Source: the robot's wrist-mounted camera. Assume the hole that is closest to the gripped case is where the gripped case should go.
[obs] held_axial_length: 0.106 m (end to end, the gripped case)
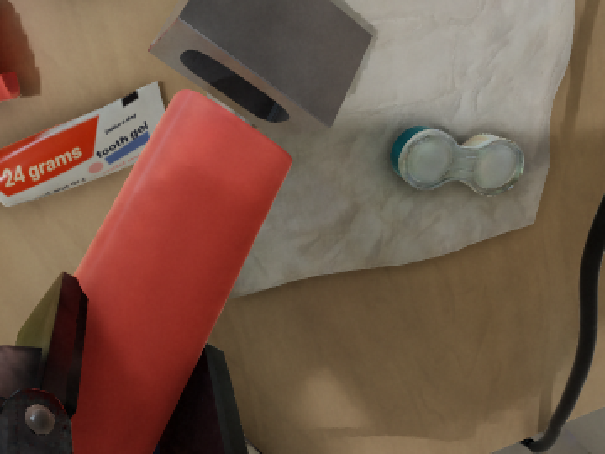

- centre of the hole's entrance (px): (235, 88)
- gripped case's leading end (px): (234, 129)
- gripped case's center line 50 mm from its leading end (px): (155, 281)
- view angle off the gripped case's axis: 65 degrees
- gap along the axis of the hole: 17 mm
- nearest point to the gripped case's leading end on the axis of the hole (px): (212, 130)
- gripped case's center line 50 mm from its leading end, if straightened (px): (154, 281)
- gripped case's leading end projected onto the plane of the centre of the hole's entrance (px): (258, 83)

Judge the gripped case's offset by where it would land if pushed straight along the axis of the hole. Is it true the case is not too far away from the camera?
Yes

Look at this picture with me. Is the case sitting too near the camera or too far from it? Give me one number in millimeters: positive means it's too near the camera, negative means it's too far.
+12 mm

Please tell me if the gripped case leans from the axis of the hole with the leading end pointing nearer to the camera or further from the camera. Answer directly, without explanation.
further

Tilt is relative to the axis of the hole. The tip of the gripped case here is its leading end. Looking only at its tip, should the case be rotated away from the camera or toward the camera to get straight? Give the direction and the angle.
Toward the camera, 7°
